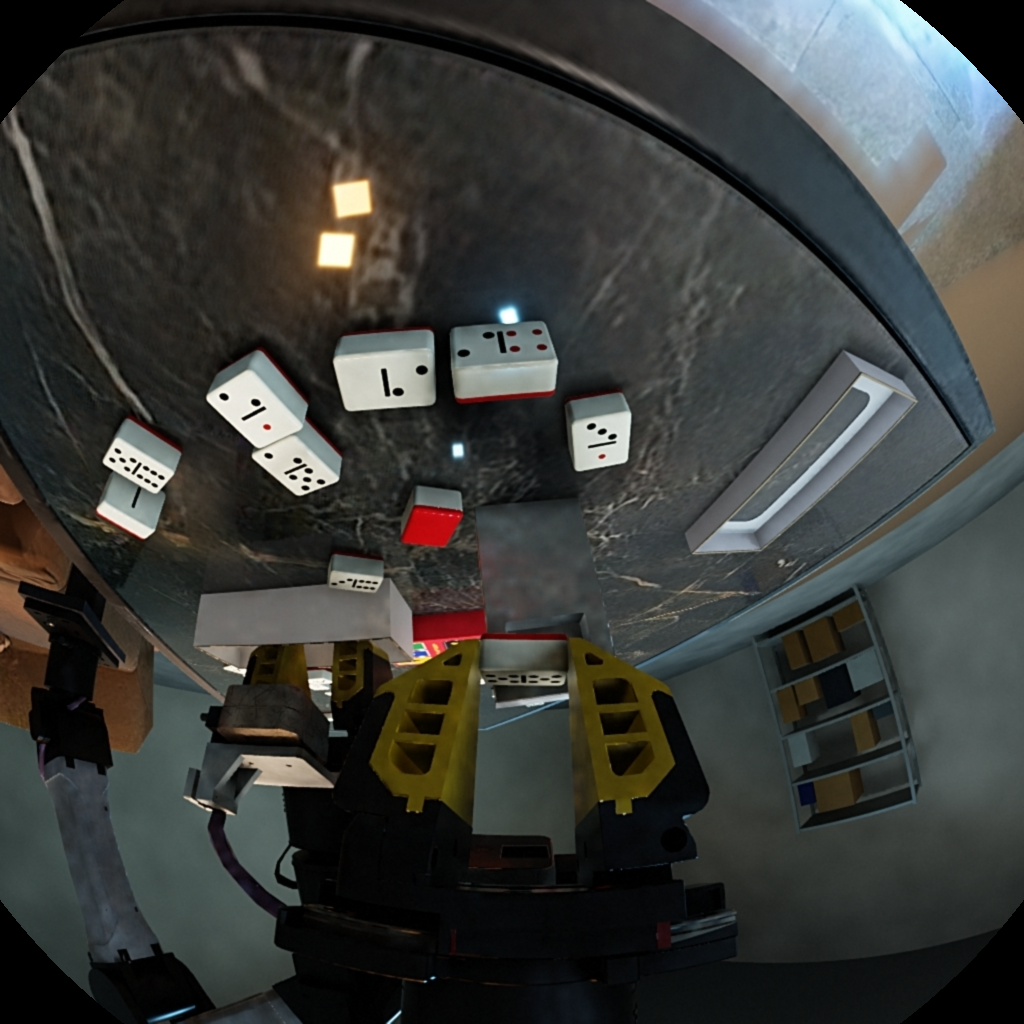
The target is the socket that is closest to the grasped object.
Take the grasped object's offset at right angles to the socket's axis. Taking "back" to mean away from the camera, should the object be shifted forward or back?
back
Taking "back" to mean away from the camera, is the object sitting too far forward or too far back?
too far forward
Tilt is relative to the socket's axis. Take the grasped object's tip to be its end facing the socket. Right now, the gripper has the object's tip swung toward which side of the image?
Right
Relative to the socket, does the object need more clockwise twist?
No.
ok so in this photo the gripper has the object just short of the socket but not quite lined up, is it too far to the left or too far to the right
too far to the left
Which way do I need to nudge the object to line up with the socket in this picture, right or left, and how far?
Right, 5.1 mm
